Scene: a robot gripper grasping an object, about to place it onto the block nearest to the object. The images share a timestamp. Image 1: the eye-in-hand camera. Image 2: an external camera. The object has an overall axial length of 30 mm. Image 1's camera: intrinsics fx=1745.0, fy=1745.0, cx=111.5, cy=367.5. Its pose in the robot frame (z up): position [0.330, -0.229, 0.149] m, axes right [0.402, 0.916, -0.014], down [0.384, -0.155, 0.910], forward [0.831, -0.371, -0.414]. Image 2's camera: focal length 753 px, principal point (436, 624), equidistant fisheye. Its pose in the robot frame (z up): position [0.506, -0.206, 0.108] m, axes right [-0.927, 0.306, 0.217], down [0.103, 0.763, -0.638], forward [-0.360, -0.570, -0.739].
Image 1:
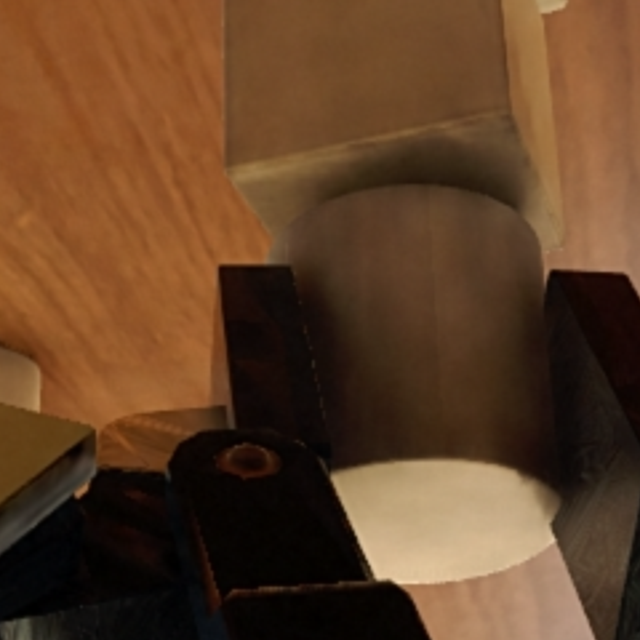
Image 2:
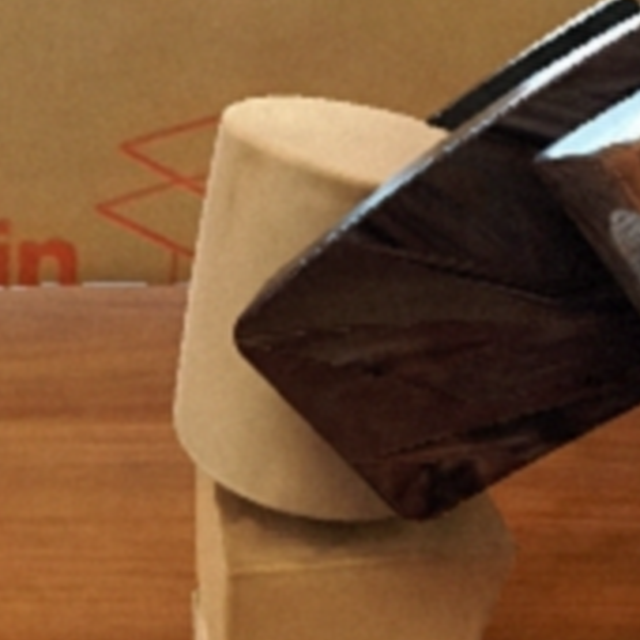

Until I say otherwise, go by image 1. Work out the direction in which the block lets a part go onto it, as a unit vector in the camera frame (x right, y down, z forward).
[0.01, -0.91, 0.41]
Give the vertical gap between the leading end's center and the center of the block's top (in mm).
3.7 mm
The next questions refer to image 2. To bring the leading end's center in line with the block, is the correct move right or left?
right
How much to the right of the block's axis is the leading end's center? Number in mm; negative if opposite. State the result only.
-3.8
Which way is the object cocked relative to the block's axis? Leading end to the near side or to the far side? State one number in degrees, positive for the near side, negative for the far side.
0
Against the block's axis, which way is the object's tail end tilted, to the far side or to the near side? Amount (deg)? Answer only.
0°
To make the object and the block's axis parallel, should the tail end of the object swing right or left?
left
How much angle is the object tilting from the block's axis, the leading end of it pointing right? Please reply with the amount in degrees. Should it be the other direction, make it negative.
-6
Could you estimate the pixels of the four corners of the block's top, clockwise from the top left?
(196, 391), (435, 387), (524, 548), (223, 572)
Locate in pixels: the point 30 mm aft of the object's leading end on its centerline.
(399, 144)
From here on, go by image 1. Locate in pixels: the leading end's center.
(402, 262)
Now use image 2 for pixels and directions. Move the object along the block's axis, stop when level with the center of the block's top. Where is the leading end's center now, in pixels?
(310, 456)
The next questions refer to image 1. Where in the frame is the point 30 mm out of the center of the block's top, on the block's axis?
(418, 487)
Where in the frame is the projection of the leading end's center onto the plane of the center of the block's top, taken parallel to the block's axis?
(400, 231)
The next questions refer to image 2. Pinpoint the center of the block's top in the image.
(347, 461)
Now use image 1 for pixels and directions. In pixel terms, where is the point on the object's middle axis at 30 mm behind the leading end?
(418, 525)
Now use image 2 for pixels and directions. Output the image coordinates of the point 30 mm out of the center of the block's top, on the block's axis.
(402, 185)
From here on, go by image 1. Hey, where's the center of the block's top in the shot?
(401, 213)
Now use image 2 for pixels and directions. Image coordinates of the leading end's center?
(314, 427)
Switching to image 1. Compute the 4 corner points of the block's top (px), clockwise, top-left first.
(219, 173), (512, 112), (570, 251), (310, 297)
